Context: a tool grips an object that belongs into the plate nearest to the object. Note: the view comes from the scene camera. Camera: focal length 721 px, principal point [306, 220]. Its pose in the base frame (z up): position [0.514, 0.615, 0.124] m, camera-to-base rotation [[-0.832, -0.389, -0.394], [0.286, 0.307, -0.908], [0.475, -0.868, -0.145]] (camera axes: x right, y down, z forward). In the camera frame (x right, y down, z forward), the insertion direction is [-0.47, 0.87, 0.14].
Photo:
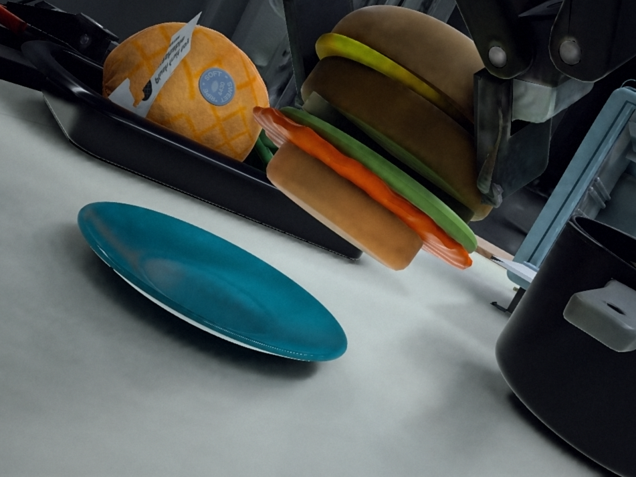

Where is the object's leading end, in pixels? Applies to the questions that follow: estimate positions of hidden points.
[330, 226]

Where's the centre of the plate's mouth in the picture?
[220, 273]

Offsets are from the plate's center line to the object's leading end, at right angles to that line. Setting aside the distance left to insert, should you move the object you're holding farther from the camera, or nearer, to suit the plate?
Farther

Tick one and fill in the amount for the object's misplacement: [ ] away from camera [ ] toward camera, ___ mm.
Toward camera, 22.4 mm

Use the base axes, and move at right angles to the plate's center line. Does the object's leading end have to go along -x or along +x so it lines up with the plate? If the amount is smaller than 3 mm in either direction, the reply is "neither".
+x

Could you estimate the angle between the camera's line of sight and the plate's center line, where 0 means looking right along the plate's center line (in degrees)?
75

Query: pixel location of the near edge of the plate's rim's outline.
[191, 309]

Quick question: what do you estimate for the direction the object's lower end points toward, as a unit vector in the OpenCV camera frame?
[-0.59, 0.81, -0.02]

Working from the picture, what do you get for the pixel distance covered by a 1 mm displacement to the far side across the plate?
0.8

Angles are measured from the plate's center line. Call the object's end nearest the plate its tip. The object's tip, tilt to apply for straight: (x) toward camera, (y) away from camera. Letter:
y

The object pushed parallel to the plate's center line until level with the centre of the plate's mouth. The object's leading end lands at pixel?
[275, 325]

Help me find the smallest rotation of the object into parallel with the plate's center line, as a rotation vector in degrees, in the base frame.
[-6, 10, 0]

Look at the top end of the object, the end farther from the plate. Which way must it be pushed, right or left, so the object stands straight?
Left

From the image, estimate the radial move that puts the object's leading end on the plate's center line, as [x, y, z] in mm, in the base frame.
[13.5, -29.7, 0.0]

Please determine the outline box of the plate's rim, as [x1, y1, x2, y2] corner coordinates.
[88, 205, 341, 351]

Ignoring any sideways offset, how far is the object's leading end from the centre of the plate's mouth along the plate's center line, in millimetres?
35.3 mm
